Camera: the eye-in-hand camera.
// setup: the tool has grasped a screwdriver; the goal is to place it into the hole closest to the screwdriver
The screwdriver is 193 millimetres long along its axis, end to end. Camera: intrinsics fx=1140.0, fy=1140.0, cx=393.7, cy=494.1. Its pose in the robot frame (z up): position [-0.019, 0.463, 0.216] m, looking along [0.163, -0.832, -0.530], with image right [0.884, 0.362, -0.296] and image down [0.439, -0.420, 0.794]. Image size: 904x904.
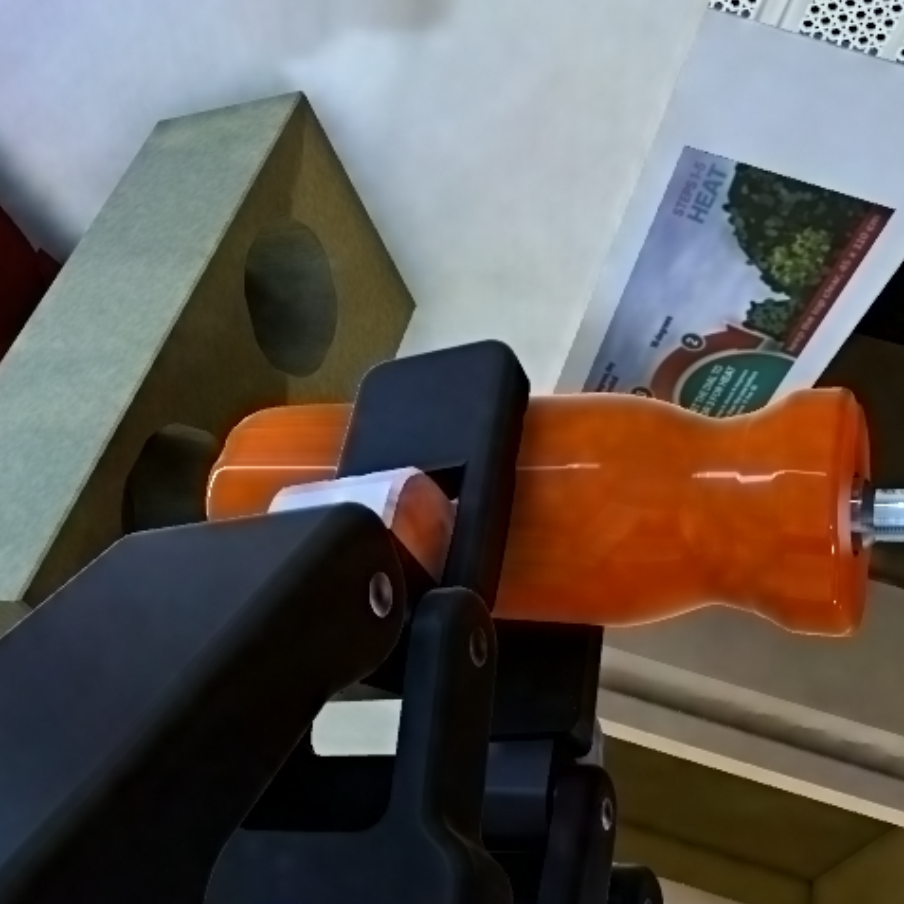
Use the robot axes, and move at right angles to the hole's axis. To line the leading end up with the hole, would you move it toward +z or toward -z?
-z
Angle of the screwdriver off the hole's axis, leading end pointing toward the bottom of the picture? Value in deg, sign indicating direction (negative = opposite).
-1
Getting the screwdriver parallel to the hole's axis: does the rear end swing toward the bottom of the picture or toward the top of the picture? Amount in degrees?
Up, 1°
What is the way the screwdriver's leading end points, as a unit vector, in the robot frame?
[-0.69, -0.72, -0.01]
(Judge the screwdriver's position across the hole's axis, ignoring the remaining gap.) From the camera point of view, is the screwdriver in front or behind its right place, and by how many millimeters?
In front, 8.1 mm
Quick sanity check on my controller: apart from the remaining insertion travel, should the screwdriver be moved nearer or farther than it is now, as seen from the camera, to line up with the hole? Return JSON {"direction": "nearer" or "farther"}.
{"direction": "farther"}
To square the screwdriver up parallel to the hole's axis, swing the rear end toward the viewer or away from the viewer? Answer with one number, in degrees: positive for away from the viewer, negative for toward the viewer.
0
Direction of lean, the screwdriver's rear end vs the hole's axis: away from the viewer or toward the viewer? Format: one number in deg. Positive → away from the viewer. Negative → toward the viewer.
0
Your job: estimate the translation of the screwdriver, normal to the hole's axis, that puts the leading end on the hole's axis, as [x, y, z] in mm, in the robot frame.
[5.5, -5.2, -3.4]
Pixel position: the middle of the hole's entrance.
(186,516)
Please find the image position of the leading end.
(252,504)
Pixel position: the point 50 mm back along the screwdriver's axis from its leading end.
(562,509)
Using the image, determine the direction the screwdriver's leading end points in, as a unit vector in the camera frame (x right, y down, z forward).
[-0.87, -0.01, 0.50]
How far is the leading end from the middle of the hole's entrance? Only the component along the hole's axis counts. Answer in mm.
19.7 mm
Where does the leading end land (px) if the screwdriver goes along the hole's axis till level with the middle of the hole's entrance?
(153,504)
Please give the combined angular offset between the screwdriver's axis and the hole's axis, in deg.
1°
